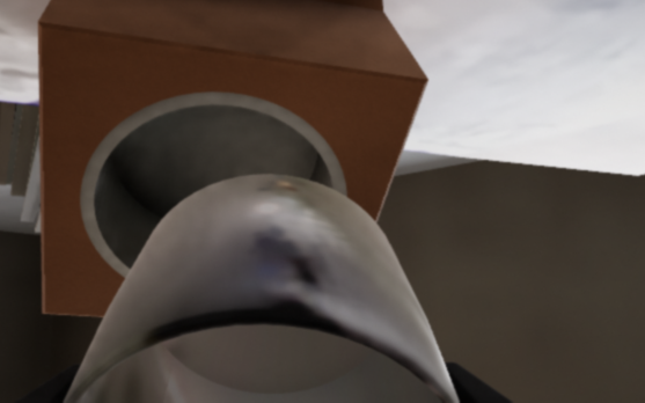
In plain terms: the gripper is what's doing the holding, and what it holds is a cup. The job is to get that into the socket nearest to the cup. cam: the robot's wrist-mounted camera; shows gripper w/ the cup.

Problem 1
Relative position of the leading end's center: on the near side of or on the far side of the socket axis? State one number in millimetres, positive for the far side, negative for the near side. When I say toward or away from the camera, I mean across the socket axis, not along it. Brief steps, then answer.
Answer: Leading end at (270, 289), socket at (218, 210)
Gap along the axis ≈ 39.9 mm
Pushed straight in, it lands at (257, 185)
Its miss has a component of 22.2 px to the near side
Scale that way ≈ 2.86 px/mm
Offset = 22.2 / 2.86 = 7.8 mm
So: -7.8
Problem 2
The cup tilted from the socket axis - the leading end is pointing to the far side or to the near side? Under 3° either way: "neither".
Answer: far side
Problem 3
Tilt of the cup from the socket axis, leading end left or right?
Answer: right
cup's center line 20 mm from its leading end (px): (269, 349)
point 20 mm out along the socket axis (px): (220, 259)
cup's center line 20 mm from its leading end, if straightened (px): (279, 362)
